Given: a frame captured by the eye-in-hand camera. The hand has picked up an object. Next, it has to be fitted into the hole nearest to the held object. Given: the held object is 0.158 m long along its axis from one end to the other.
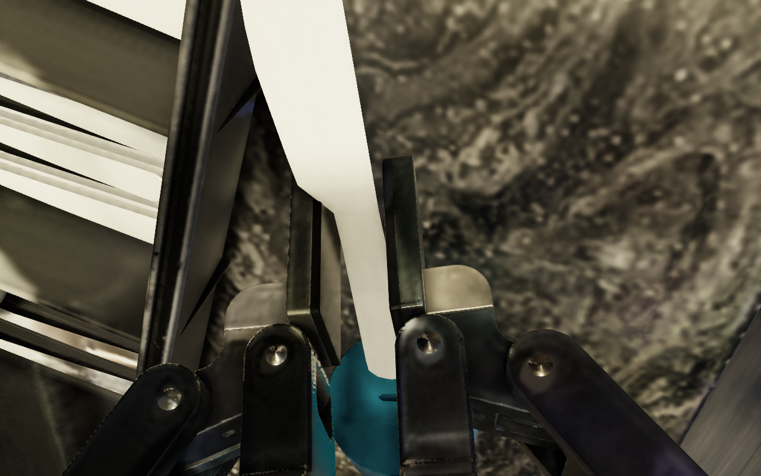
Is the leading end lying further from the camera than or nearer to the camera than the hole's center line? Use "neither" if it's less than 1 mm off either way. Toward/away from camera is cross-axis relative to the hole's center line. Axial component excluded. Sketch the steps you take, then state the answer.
Leading end at [392, 376], hole at [399, 397]
Gap along the axis ≈ 18.6 mm
Pushed straight in, it lands at [399, 396]
Its miss has a component of 1.2 px further from the camera
Scale that way ≈ 3.11 px/mm
Offset = 1.2 / 3.11 = 0.4 mm
Answer: neither

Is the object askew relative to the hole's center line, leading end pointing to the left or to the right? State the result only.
left

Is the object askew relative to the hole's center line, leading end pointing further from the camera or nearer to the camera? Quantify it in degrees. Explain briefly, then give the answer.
Leading end at [392, 376]
50 mm back along its center line: [368, 286]
If it were straight, that would be at [366, 306]
The difference has a component of 18.2 px further from the camera
At about 3.86 px/mm, that's 18.2 / 3.86 = 4.7 mm
Its tail end leans asin(4.7 / 50) = 5° that way, so its leading end points nearer to the camera
Answer: nearer, 5°

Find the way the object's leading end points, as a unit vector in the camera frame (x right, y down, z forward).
[0.13, 0.58, 0.81]
